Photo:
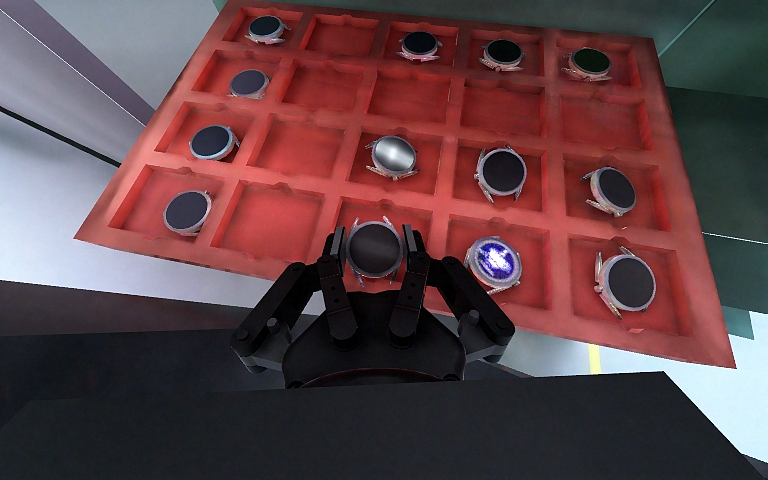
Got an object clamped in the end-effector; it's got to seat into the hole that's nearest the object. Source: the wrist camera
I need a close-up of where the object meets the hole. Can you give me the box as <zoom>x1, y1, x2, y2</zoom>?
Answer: <zoom>240, 160, 480, 400</zoom>
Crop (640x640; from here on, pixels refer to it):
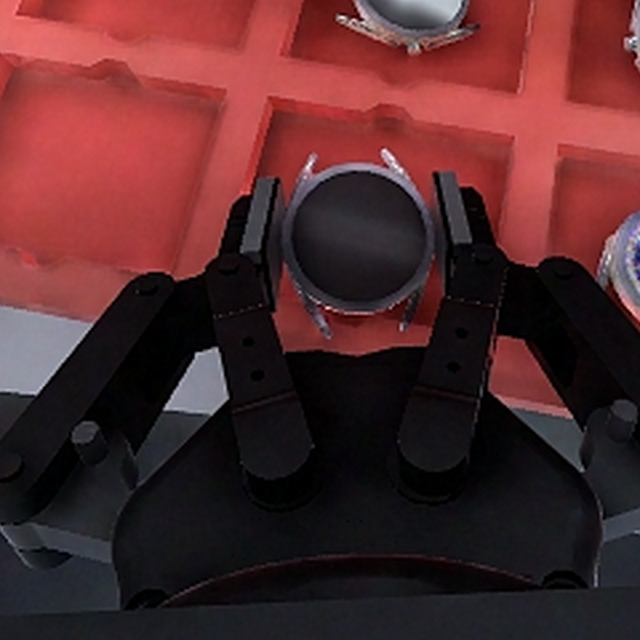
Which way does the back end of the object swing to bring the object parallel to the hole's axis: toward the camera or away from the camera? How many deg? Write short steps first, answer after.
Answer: Lower end at (357, 242)
10 mm back along its center line: (359, 235)
If it were straight, that would be at (355, 232)
The difference has a component of 3.6 px toward the camera
At about 3.2 px/mm, that's 3.6 / 3.2 = 1.1 mm
Its back end leans asin(1.1 / 10) = 6° that way, so its lower end points away from the camera
=> Away, 6°
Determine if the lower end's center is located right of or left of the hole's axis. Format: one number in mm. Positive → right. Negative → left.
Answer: -5.8
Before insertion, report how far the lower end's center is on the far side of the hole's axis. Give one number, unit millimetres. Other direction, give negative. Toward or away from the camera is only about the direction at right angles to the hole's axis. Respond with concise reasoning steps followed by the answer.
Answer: Lower end at (357, 242), hole at (369, 208)
Gap along the axis ≈ 14.9 mm
Pushed straight in, it lands at (360, 254)
Its miss has a component of 44.2 px toward the camera
Scale that way ≈ 2.81 px/mm
Offset = 44.2 / 2.81 = 15.7 mm
=> -15.7
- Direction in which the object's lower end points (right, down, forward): [-0.10, 0.24, 0.97]
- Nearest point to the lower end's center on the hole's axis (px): (367, 192)
